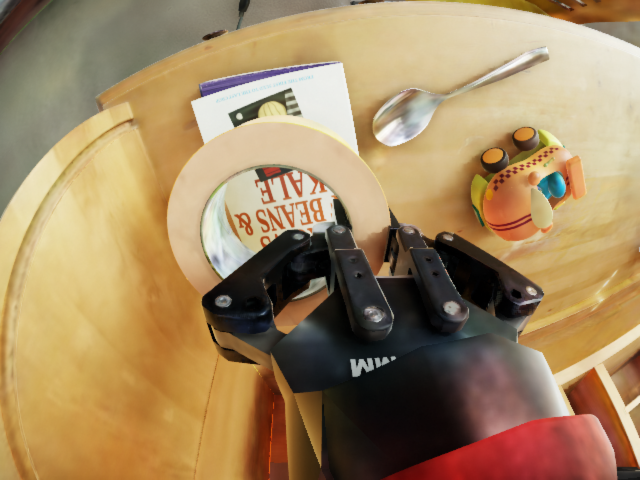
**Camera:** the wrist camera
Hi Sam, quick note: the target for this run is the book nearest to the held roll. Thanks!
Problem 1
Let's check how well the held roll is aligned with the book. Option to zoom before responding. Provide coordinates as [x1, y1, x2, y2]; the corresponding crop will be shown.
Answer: [80, 0, 460, 380]
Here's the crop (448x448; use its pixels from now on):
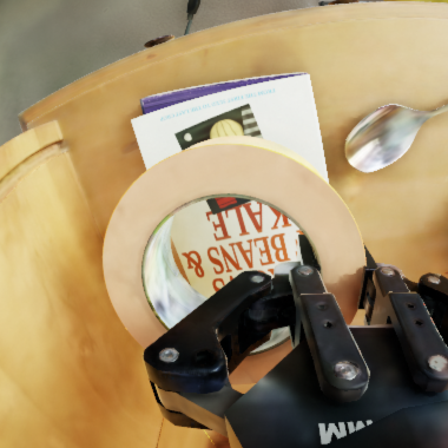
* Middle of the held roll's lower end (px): (237, 245)
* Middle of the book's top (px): (251, 231)
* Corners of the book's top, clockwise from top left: (129, 120), (310, 71), (348, 321), (215, 344)
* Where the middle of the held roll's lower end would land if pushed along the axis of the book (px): (241, 224)
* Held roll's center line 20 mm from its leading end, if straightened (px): (233, 263)
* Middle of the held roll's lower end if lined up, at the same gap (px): (249, 253)
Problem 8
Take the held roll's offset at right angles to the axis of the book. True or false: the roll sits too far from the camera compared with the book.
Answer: False
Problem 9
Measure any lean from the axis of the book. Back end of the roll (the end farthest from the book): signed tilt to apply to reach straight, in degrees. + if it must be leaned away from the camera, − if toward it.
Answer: 5°
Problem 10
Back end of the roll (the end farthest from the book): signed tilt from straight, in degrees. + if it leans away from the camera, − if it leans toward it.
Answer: -5°
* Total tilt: 5°
